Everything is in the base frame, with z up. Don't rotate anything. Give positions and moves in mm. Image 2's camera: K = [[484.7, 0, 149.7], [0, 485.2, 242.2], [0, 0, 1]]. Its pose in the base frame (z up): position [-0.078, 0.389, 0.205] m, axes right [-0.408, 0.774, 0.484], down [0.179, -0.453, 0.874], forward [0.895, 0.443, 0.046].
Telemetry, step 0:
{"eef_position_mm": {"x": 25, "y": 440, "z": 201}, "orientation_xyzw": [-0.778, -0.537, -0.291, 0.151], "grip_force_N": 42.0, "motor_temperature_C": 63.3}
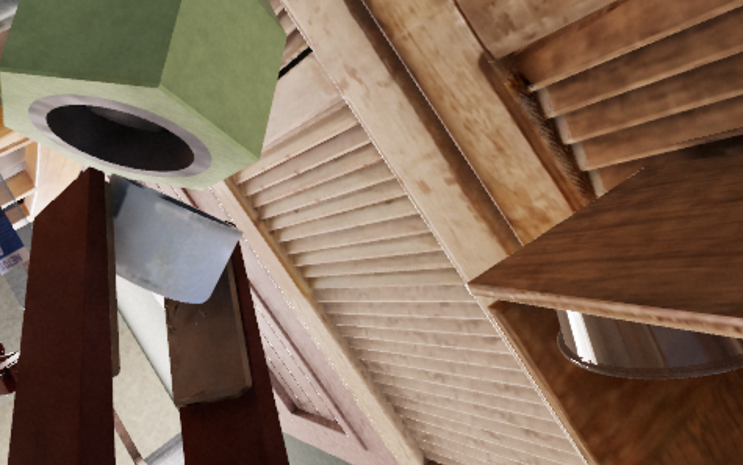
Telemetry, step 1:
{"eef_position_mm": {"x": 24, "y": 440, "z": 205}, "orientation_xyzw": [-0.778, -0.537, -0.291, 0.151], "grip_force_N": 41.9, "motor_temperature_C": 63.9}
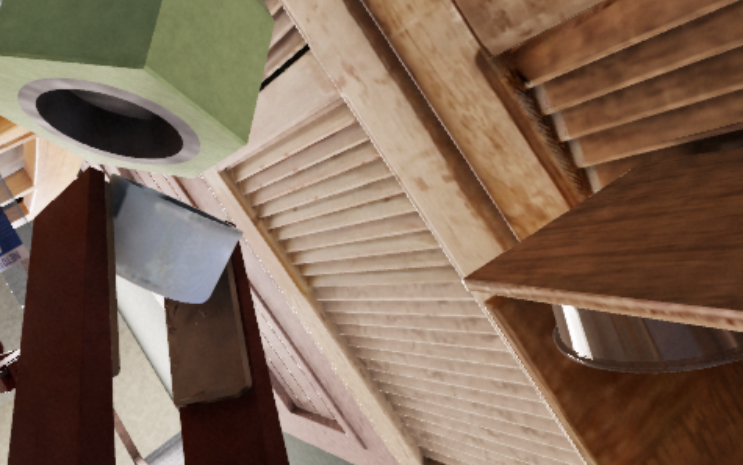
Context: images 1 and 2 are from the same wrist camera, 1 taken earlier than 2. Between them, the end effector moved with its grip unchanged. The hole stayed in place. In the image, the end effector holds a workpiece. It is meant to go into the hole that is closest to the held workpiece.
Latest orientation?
[-0.778, -0.537, -0.291, 0.151]
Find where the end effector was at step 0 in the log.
{"x": 25, "y": 440, "z": 201}
